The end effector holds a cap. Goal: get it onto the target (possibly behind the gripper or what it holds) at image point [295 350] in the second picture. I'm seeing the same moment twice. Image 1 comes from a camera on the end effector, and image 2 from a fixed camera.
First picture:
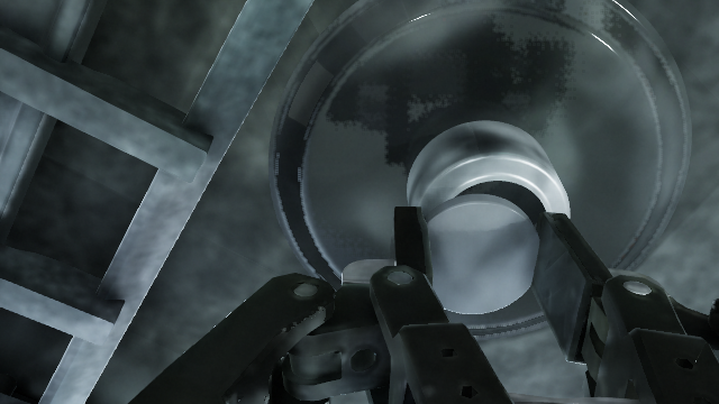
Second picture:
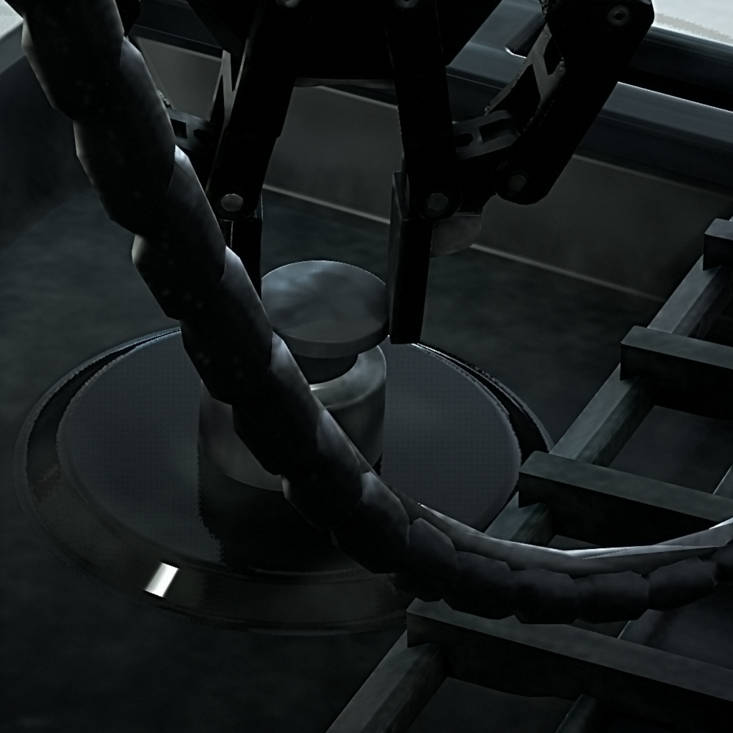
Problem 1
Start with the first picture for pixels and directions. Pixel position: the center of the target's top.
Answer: [492, 229]
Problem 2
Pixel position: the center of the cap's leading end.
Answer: [473, 250]
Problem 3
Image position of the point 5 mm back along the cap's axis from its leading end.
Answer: [475, 259]
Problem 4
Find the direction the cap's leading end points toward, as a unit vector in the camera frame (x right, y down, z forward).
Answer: [0.02, -0.42, 0.91]
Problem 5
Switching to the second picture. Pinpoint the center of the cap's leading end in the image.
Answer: [322, 318]
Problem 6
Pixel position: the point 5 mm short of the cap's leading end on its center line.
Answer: [323, 301]
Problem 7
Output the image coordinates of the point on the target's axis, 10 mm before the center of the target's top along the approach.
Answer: [297, 315]
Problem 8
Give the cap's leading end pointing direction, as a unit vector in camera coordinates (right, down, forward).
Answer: [-0.06, 0.81, 0.59]
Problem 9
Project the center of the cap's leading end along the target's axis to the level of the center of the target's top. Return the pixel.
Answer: [320, 345]
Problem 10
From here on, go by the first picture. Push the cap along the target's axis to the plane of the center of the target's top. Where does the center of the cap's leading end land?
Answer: [469, 235]
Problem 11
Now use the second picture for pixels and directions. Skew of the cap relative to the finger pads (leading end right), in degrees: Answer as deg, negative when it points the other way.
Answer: -0.4
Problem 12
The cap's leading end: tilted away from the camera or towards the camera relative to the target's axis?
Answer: away
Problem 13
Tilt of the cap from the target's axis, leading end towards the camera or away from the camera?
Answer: away
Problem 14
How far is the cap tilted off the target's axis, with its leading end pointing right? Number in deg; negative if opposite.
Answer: 0.2
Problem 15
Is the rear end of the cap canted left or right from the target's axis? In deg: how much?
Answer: left, 0.2°
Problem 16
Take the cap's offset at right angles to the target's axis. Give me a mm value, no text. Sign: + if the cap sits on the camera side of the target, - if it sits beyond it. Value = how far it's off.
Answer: -2.8
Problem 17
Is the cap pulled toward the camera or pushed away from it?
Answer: pushed
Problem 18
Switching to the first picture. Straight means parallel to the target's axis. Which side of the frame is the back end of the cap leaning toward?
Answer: Right
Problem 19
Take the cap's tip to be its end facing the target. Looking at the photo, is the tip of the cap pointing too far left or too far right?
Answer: It's pointing too far left.
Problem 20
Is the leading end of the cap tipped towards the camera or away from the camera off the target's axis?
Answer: away
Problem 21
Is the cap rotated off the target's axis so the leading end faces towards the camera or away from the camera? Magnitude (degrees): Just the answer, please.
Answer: away, 3.1°
